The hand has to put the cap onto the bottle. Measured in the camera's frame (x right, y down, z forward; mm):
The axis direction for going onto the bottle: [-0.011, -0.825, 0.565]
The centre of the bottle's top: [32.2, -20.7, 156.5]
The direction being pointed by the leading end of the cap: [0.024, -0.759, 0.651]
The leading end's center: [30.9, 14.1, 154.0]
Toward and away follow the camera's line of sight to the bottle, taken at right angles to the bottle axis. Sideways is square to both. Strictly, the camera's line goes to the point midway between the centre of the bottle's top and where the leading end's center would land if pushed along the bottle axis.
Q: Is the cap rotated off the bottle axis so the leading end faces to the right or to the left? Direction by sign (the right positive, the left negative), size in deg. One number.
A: 0
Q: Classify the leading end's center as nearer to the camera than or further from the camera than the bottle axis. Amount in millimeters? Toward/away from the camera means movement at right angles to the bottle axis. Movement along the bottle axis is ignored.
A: 16.6 mm further
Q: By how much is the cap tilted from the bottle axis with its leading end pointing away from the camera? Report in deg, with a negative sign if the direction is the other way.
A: 7
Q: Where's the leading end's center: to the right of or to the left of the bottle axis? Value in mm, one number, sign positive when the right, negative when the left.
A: -6.0
